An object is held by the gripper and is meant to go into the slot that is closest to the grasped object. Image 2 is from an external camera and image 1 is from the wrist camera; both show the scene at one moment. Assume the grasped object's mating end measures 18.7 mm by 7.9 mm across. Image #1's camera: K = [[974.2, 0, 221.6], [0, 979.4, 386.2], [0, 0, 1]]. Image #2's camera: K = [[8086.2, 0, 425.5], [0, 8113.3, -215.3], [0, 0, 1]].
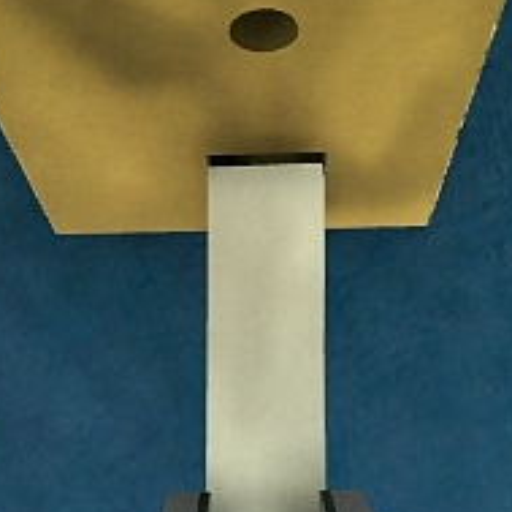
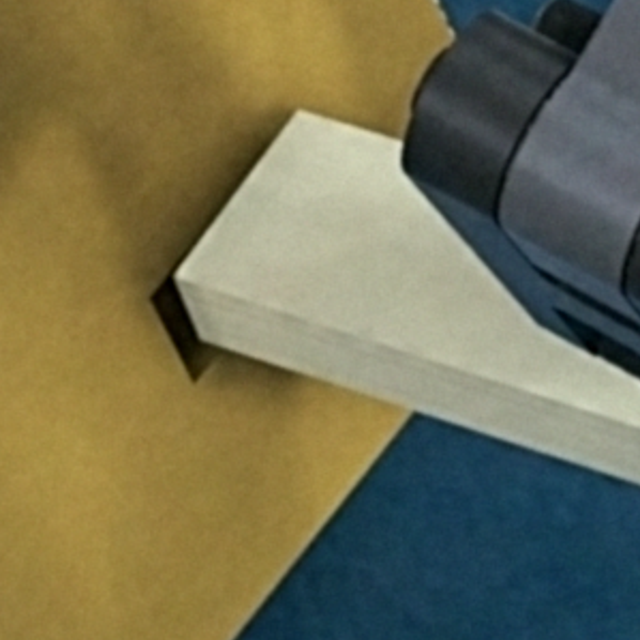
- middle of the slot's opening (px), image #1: (266, 167)
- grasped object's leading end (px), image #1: (267, 172)
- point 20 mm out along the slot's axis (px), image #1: (268, 276)
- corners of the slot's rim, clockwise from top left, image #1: (205, 155), (327, 152), (324, 178), (209, 181)
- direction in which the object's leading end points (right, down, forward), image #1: [0.00, -1.00, 0.08]
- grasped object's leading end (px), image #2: (249, 224)
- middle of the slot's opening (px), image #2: (240, 257)
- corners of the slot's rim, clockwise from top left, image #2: (286, 131), (329, 218), (193, 384), (148, 297)
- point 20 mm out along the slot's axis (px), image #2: (427, 283)
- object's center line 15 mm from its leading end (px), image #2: (400, 272)
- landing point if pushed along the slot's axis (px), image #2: (221, 220)
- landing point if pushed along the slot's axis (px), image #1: (266, 155)
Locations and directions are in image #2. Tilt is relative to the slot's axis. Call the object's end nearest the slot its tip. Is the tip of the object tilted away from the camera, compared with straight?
No
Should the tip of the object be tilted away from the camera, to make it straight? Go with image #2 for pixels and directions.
Yes
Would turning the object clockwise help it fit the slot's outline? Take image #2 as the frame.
Yes.
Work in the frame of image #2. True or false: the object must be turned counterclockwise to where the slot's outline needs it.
False
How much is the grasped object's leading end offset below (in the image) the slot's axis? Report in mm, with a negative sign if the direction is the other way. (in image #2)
-2.8
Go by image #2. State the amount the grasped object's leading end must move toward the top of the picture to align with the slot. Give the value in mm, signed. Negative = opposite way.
-2.8
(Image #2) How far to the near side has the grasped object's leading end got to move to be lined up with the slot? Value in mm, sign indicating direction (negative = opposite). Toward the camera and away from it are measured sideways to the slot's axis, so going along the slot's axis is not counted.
-2.8
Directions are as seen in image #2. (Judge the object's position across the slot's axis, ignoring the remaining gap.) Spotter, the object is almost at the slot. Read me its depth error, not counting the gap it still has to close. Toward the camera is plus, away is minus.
+2.8 mm
